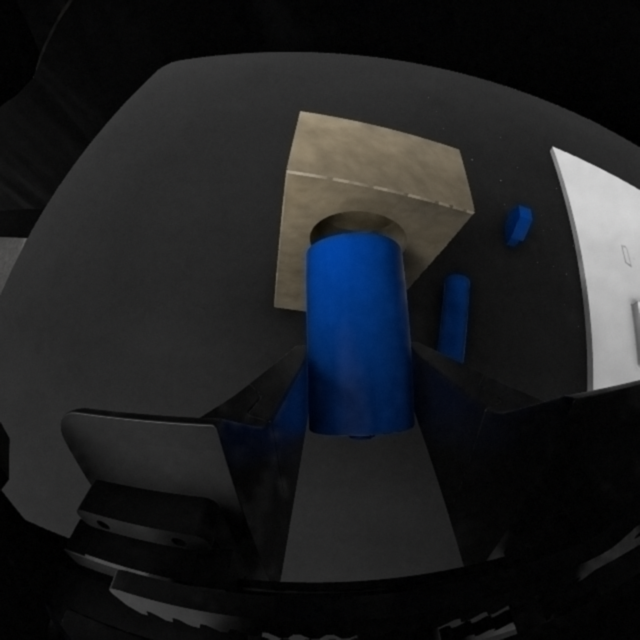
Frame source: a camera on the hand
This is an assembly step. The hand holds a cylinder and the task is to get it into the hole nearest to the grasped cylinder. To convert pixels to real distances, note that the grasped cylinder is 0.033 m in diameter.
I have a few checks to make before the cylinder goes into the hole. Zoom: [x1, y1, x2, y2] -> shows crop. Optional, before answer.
[200, 190, 520, 510]
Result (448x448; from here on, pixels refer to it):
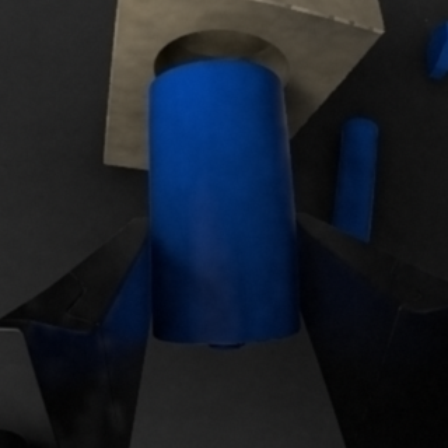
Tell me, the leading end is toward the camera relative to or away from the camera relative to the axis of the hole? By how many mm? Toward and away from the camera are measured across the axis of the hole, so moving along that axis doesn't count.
0 mm
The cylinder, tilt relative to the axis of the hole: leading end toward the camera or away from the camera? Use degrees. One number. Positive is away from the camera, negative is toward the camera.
-9
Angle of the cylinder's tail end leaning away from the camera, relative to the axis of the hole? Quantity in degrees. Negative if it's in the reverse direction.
9
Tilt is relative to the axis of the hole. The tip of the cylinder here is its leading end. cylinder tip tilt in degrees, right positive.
-6
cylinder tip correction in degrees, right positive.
6
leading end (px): (215, 89)
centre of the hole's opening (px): (221, 73)
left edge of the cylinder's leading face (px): (147, 92)
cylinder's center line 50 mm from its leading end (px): (225, 298)
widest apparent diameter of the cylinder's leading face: 135 px
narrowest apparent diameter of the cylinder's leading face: 55 px
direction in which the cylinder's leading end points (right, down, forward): [-0.03, -0.98, 0.22]
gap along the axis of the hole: 4 mm
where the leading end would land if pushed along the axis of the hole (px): (215, 74)
